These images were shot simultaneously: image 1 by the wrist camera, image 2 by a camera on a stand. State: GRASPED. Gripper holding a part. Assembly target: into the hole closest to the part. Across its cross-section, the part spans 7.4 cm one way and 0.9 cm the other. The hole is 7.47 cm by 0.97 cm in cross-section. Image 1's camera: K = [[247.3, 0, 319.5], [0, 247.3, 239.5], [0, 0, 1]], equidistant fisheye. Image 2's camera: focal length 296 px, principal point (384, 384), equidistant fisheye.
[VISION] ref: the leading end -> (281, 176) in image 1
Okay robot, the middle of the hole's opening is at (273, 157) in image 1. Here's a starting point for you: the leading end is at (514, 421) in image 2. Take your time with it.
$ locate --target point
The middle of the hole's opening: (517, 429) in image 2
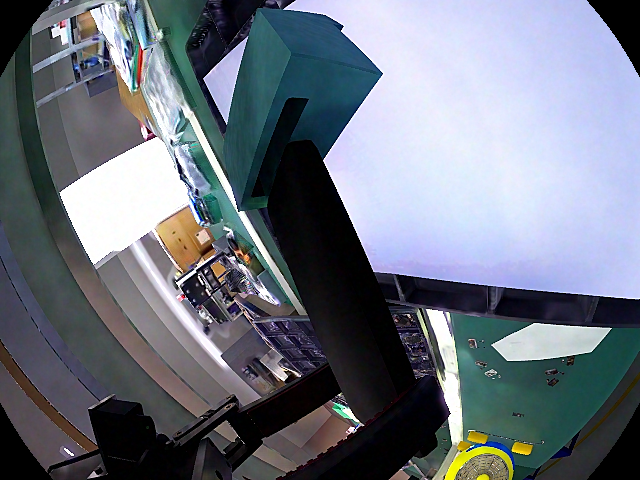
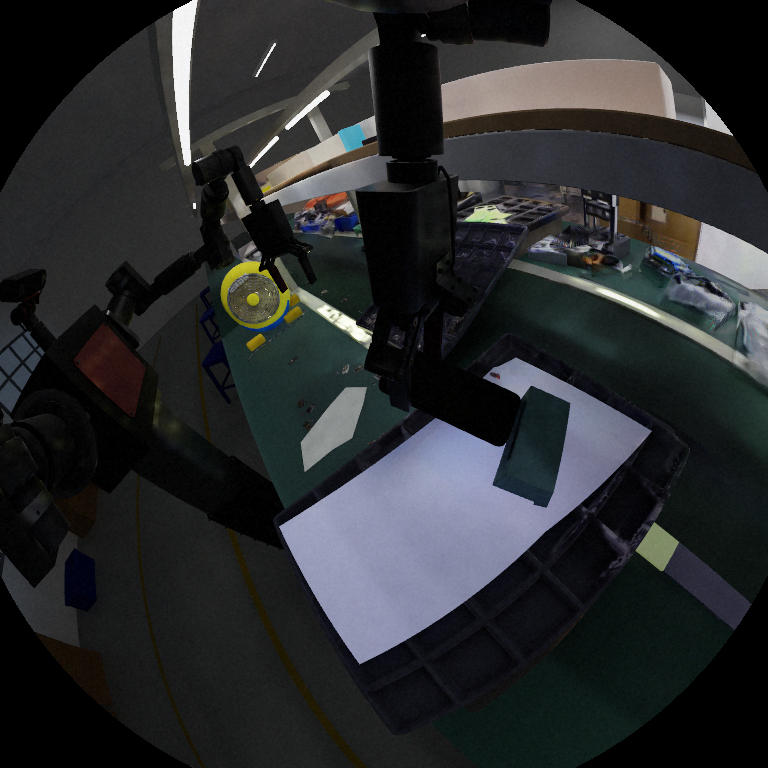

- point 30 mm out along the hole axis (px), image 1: (292, 208)
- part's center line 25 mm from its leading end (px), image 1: (297, 217)
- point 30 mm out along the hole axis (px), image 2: (492, 418)
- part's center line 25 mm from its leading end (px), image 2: (494, 412)
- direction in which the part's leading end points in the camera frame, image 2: [0.86, 0.40, -0.32]
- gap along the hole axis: 4.2 mm
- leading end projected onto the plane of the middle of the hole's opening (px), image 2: (517, 422)
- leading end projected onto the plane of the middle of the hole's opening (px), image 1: (278, 170)
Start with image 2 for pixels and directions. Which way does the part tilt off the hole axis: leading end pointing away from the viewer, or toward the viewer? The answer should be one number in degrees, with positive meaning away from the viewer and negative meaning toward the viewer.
-4
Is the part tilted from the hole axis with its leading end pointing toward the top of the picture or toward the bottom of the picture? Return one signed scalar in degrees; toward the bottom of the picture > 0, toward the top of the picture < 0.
2
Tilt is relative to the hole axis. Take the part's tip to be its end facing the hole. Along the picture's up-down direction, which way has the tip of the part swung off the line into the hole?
Downward
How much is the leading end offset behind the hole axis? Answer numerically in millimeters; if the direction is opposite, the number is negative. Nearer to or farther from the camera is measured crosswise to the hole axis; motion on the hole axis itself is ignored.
11.7
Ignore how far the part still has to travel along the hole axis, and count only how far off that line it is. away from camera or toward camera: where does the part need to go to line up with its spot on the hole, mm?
toward camera, 11.7 mm
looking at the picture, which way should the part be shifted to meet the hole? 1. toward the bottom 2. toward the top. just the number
1
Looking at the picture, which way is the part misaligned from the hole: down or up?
Up
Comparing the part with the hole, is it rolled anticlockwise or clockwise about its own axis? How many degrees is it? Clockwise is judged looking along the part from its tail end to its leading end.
7° anticlockwise
